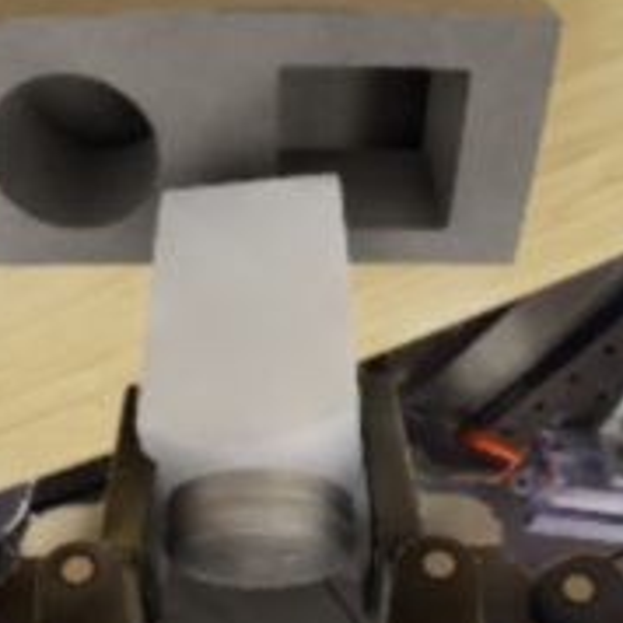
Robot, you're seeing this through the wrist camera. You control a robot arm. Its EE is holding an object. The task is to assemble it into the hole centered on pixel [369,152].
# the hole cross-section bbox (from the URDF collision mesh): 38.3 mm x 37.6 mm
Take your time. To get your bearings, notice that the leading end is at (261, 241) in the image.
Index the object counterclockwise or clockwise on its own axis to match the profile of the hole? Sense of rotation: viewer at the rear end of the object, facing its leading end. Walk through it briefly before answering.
Across its leading end, its midline runs from (179, 249) to (344, 233)
Matched to the hole, that would run from (178, 241) to (344, 240)
So it's rolled about 8° counterclockwise
So: clockwise
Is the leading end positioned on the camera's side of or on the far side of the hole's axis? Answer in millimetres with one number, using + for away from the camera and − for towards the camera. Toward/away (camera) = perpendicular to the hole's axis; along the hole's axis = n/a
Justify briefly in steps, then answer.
Leading end at (261, 241), hole at (369, 152)
Gap along the axis ≈ 9.4 mm
Pushed straight in, it lands at (261, 214)
Its miss has a component of 51.5 px away from the camera
Scale that way ≈ 4.07 px/mm
Offset = 51.5 / 4.07 = 12.7 mm
So: +12.7
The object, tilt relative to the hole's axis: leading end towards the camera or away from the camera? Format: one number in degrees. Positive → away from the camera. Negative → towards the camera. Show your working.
If it were straight, the object would be seen about 37° from end-on
It's seen about 48° from end-on
Its rear end leans 48 - 37 = 11° away from the camera, so its leading end points towards the camera
So: -11
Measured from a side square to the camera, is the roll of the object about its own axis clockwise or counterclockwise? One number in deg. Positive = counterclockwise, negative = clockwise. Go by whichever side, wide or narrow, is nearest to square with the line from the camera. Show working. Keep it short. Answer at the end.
Across its leading end, its midline runs from (179, 249) to (344, 233)
Square to the camera, that would run from (178, 241) to (344, 241)
So it's rolled about 8° counterclockwise
So: +8
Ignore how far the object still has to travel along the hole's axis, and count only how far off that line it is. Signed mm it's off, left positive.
23.6 mm
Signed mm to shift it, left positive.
-23.6 mm
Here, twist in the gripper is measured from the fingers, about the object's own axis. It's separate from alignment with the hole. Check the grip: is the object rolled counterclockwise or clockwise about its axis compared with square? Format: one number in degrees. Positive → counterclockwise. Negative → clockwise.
+7
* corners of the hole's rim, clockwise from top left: (277, 65), (471, 69), (448, 229), (276, 229)
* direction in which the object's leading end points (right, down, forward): [0.02, -0.78, 0.63]
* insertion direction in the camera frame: [0.03, -0.64, 0.77]
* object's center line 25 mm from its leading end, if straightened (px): (260, 324)
